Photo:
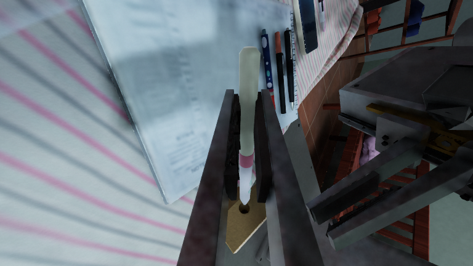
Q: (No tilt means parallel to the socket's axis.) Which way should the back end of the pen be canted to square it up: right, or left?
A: It should be canted left.
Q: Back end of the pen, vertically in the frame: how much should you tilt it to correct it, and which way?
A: 11°, down
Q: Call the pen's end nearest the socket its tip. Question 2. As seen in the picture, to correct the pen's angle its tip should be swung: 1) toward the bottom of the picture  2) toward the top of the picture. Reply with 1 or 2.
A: 2
